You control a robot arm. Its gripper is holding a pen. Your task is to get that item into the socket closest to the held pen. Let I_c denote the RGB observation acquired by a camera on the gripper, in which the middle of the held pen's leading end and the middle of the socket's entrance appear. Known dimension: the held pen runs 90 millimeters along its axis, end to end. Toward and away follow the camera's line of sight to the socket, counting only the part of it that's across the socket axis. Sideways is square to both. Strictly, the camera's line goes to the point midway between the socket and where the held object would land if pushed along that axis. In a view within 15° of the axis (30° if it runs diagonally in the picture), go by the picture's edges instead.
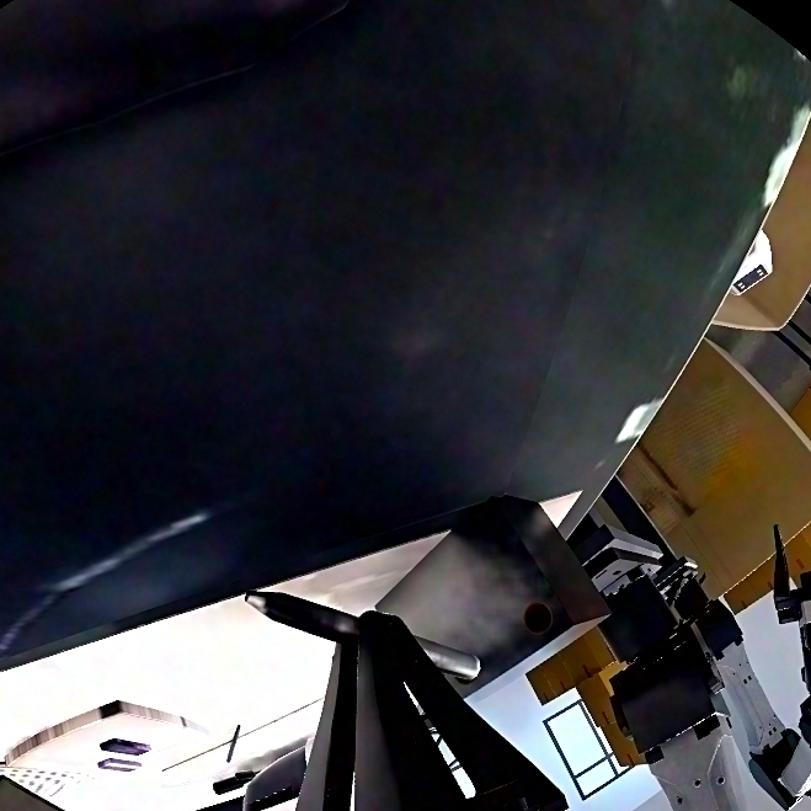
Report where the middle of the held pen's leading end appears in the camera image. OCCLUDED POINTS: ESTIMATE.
[470, 667]

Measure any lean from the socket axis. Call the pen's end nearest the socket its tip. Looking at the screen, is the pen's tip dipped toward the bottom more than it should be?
Yes

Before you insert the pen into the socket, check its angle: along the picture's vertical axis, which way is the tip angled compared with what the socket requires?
Down

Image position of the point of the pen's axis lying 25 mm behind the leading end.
[424, 653]

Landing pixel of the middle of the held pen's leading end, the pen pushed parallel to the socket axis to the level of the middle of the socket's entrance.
[478, 665]

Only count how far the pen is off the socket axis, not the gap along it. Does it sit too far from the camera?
No.

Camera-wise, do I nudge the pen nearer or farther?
farther

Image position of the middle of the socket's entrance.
[464, 670]
